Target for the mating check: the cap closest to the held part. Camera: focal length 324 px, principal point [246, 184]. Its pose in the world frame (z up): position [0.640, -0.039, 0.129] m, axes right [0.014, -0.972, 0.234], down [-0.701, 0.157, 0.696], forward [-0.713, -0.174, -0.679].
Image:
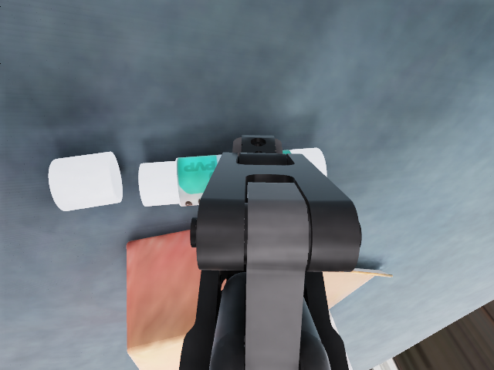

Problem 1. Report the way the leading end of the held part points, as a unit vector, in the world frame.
[0.01, 0.99, -0.10]
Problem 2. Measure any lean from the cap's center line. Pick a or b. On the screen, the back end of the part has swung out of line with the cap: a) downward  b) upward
a
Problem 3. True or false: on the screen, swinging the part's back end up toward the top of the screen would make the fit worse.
False
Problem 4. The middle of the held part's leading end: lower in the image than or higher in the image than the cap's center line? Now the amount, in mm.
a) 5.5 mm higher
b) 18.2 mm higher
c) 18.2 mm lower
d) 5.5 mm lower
d
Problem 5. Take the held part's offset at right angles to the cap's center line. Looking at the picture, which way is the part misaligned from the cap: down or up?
Down
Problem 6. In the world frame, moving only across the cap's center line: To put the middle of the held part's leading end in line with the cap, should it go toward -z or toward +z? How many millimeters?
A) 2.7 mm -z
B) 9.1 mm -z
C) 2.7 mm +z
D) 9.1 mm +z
A
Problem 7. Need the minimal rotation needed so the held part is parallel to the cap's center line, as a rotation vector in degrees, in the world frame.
[6, 0, 0]
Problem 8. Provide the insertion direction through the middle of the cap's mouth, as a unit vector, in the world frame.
[0.00, 1.00, 0.00]
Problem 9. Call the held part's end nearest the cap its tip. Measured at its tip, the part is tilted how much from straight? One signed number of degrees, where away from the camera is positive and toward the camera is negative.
+4.1°
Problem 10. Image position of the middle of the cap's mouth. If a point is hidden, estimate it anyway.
[116, 177]
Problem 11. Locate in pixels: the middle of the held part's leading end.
[143, 184]
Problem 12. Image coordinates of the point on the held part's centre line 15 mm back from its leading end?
[176, 182]
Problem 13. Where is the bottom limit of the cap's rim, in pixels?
[119, 199]
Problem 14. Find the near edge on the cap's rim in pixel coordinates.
[110, 177]
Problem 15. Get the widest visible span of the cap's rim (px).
45 px
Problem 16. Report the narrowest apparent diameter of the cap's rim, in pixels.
10 px
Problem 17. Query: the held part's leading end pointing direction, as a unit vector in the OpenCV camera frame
[-0.99, 0.08, -0.11]
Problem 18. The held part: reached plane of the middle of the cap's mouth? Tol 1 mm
no
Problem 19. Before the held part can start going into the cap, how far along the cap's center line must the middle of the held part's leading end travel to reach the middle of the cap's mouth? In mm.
11.1 mm
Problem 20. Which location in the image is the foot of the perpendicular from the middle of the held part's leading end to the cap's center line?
[141, 173]
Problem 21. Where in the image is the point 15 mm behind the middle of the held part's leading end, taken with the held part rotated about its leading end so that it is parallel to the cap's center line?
[175, 180]
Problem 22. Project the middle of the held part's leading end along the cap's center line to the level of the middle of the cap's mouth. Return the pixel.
[118, 188]
